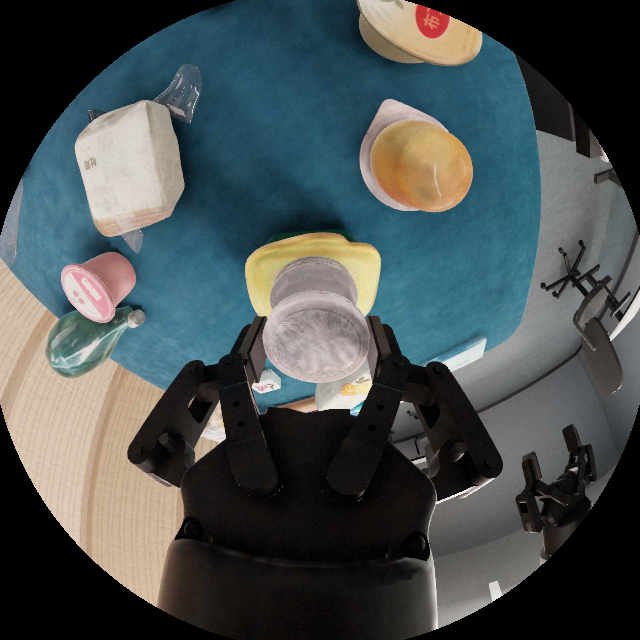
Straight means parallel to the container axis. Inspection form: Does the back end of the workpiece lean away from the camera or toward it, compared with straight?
The back end leans 14° toward the camera.
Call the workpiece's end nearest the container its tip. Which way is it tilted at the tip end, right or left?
right
